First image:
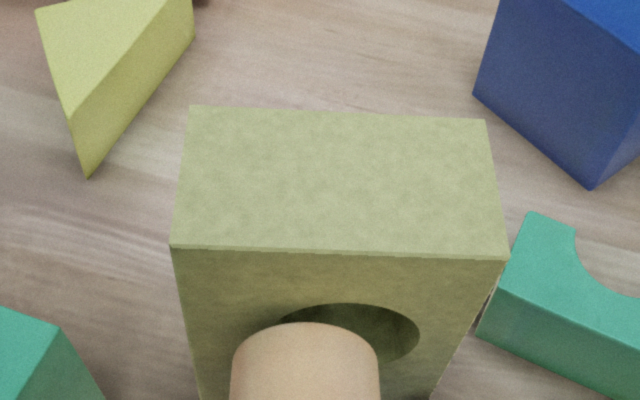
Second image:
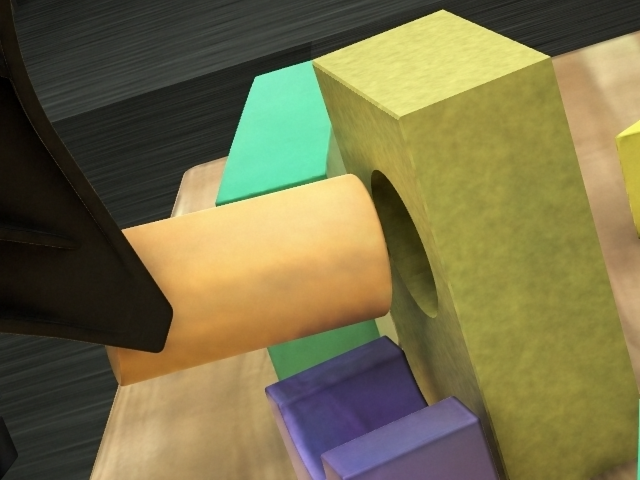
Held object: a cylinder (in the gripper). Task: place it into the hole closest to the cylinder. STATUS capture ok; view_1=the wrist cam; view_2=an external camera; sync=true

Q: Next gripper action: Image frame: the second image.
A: Swing the cylinder's tail end 8.3 degrees down in the image and 2.9 degrees away from the camera, pivoting on its leading end. Shift the cylinder 3.5 mm down in the image and 9.7 mm toward the camera. Then guide it straight in.
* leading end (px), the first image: [304, 363]
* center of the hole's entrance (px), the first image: [342, 339]
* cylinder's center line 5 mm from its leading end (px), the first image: [304, 380]
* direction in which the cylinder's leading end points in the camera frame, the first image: [0.00, -0.71, 0.70]
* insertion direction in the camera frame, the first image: [0.00, -0.81, 0.58]
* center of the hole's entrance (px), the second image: [403, 244]
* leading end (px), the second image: [368, 244]
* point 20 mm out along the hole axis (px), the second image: [336, 271]
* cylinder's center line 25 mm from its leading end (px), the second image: [281, 265]
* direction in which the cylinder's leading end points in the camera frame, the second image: [0.95, -0.23, 0.22]
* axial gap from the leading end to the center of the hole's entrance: 7.0 mm
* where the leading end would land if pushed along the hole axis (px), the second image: [391, 235]
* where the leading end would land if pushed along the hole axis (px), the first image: [304, 339]
